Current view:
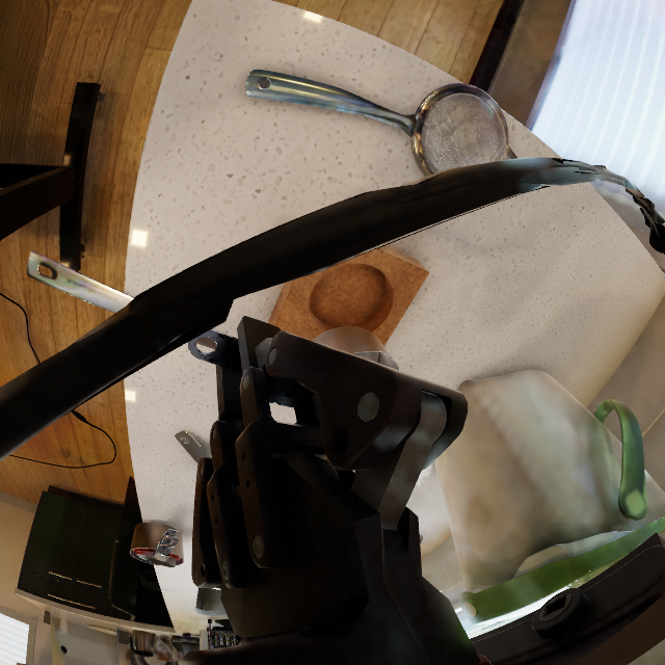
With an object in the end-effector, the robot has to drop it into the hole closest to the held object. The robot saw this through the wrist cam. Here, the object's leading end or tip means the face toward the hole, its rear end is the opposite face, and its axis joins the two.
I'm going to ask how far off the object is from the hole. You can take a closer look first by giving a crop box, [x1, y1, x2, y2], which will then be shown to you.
[240, 230, 430, 420]
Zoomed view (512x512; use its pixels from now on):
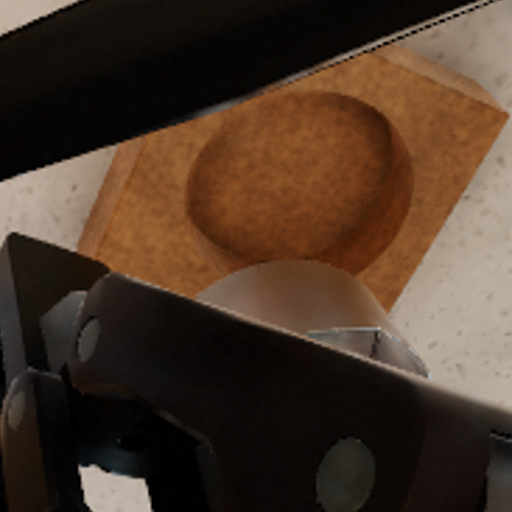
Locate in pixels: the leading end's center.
(272, 351)
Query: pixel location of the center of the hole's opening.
(301, 199)
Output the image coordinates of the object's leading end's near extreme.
(236, 267)
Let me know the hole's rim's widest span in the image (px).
234 px
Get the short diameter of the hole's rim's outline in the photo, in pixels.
197 px
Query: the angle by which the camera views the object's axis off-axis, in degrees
43°
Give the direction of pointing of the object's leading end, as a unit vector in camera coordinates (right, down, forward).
[-0.23, -0.58, 0.78]
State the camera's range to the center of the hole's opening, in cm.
22.0 cm
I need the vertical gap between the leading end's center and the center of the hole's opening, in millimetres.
32.1 mm
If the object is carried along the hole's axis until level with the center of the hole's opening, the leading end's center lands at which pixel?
(247, 271)
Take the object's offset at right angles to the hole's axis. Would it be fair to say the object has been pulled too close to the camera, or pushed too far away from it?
pushed
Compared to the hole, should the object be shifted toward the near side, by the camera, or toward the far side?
Toward the near side, 14.3 mm.
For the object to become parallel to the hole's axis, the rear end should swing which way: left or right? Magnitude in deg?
left, 2°
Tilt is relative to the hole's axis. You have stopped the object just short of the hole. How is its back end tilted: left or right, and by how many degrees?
Right, 2°
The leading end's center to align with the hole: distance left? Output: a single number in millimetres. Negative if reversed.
-18.7
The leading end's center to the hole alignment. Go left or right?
right
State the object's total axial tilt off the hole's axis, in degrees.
3°
